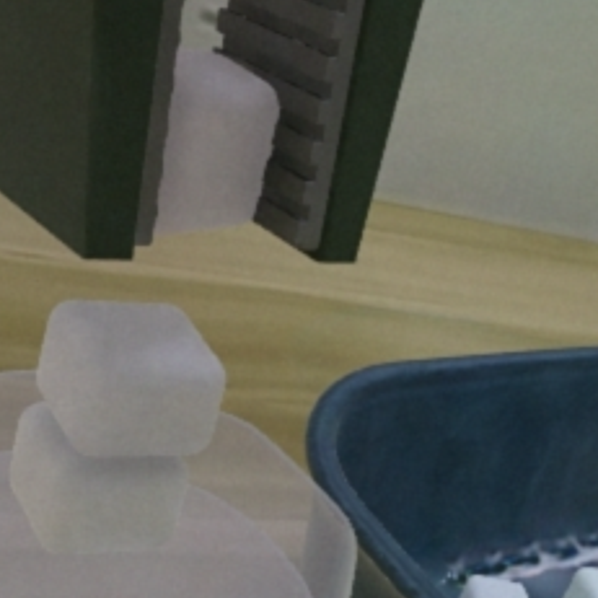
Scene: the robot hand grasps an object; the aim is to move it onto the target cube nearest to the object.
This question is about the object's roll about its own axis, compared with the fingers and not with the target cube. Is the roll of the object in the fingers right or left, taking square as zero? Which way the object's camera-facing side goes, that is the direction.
Right
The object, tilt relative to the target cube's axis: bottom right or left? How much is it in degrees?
2° right
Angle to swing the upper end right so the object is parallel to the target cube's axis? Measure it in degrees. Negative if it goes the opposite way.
2
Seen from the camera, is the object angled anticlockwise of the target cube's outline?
Yes
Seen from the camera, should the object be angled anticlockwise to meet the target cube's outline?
No
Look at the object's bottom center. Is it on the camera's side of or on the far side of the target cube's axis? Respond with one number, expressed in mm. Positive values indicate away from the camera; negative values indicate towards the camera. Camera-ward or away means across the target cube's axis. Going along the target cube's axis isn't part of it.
2.2
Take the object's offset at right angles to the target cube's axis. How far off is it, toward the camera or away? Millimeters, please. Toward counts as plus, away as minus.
-2.2 mm
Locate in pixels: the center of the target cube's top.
(143, 328)
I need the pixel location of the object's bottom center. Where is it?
(167, 213)
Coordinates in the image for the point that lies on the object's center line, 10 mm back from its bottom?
(185, 124)
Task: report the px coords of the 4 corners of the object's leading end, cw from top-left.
(69, 192), (183, 184), (259, 232), (149, 246)
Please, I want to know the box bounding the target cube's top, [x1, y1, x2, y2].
[54, 290, 231, 367]
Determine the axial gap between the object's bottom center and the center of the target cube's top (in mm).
13.2
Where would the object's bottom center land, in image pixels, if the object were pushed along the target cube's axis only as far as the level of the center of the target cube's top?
(141, 319)
